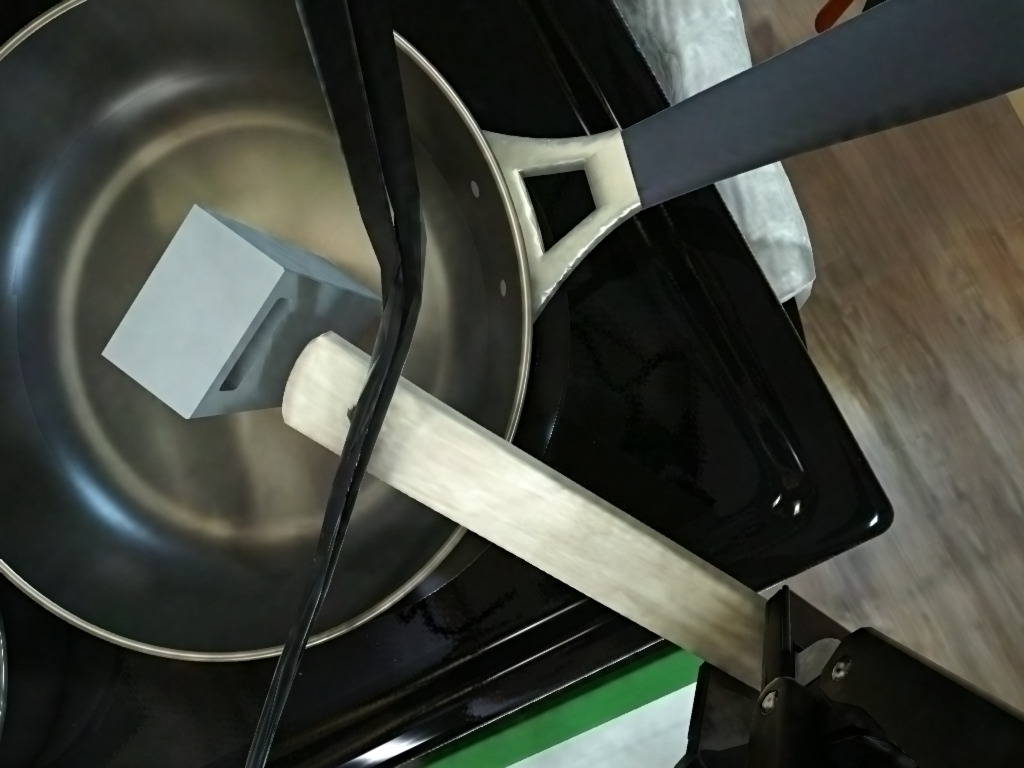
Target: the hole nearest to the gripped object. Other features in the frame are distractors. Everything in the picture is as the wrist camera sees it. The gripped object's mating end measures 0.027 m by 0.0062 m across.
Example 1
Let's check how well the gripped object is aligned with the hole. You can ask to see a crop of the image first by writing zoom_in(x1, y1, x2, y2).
zoom_in(120, 170, 630, 680)
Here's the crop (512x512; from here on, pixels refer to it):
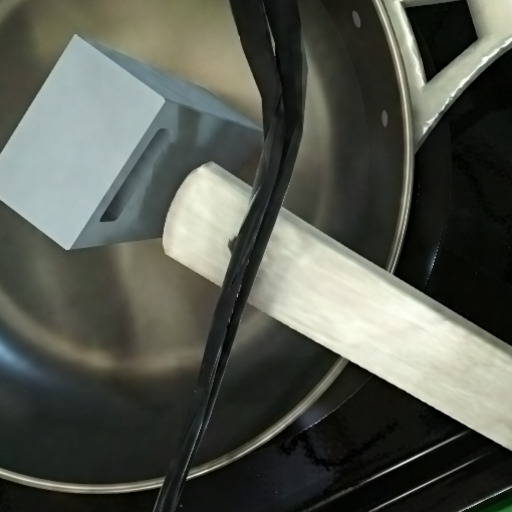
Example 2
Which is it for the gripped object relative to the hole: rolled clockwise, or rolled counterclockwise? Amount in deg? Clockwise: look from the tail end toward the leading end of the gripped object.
counterclockwise, 17°
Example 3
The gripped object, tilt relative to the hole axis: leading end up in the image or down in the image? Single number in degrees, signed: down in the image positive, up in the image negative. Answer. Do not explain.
+6
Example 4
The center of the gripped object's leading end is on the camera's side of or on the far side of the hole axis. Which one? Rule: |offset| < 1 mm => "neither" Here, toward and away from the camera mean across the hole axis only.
camera's side
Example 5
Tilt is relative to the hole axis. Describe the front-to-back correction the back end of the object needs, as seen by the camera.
Leaning toward the camera
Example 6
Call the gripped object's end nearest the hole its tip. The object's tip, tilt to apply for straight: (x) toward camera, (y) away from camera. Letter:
y
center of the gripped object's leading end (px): (175, 200)
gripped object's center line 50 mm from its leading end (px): (349, 303)
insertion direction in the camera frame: [-0.81, -0.58, 0.08]
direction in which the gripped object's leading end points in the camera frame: [-0.86, -0.51, -0.01]
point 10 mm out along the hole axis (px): (167, 198)
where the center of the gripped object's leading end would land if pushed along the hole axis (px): (132, 168)
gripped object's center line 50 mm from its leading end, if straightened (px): (337, 320)
